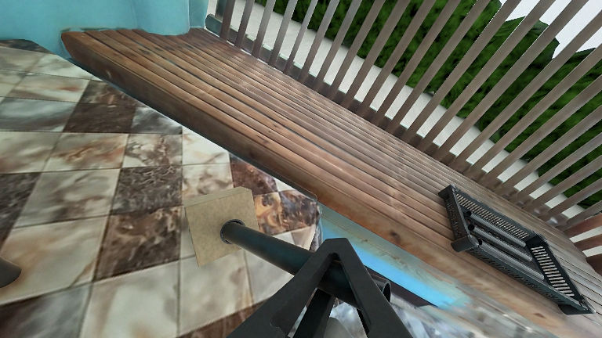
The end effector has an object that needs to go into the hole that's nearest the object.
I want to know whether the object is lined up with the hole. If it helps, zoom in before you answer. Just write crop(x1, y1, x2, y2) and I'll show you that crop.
crop(180, 190, 280, 290)
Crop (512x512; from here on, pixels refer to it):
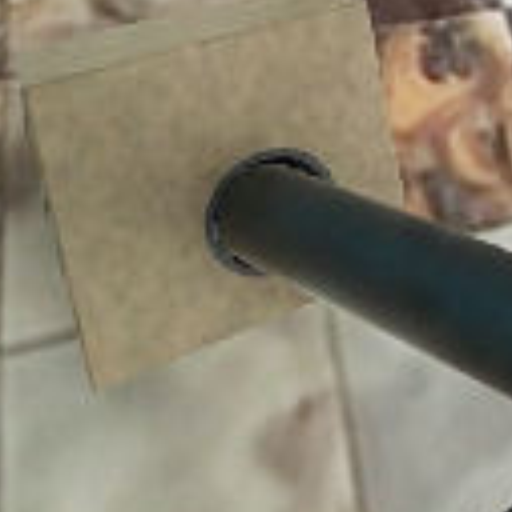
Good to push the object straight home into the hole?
No. Swing the object's tail end 16° to the left, pivoting on its leading end. Move the object 3.5 mm to the right and 2.7 mm toward the bottom of the picture. Then slide it straight in.
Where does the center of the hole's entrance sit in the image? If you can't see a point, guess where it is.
(273, 212)
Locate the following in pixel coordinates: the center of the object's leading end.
(261, 210)
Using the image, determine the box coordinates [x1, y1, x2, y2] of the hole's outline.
[213, 156, 329, 269]
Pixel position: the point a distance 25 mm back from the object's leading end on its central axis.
(337, 243)
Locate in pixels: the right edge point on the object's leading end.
(303, 198)
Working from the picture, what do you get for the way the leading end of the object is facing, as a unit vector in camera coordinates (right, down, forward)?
[-0.76, -0.02, 0.65]
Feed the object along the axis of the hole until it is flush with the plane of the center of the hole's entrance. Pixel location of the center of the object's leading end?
(254, 202)
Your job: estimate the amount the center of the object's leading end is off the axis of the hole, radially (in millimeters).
4.4
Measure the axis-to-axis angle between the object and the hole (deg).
16
